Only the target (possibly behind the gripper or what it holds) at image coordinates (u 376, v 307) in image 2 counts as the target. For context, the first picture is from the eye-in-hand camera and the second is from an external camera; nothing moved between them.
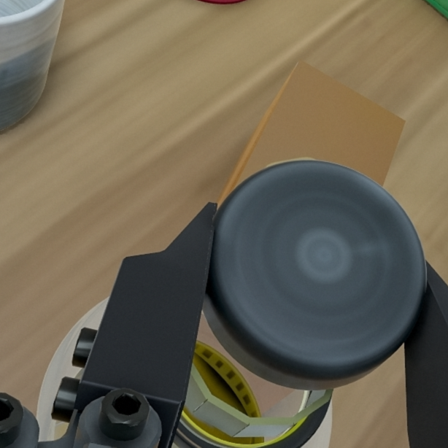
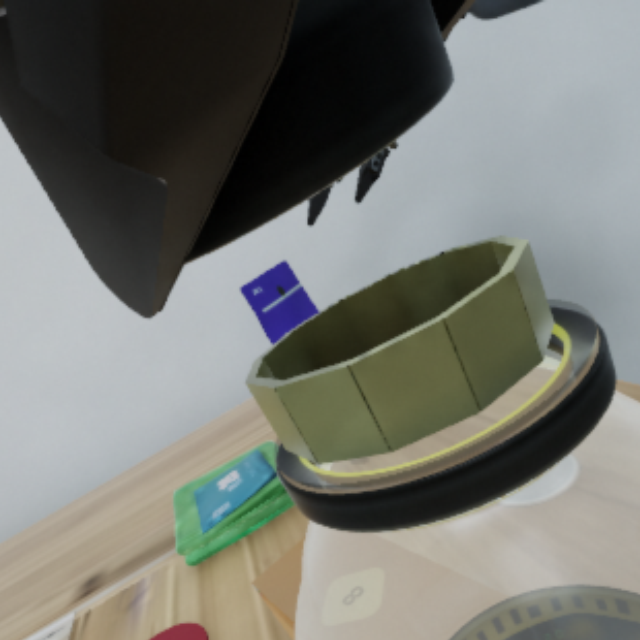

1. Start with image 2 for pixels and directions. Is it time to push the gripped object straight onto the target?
No. Tilt the gripped object's rear end 11° away from the camera, pivoting on its leading end. Shift the gripped object 3.5 mm right and 4.6 mm towards the camera. Then push it straight on.
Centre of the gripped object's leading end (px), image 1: (305, 279)
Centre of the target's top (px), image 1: (265, 337)
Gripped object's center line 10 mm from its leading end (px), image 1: (319, 261)
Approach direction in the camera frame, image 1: [-0.39, 0.50, 0.78]
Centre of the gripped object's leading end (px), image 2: (281, 177)
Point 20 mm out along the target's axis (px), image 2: (295, 130)
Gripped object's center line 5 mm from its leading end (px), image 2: (258, 132)
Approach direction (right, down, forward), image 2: [0.45, 0.80, 0.39]
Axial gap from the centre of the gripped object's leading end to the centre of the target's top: 17.2 mm
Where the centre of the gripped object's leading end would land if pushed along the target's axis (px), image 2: (347, 313)
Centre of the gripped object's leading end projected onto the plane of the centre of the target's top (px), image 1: (273, 312)
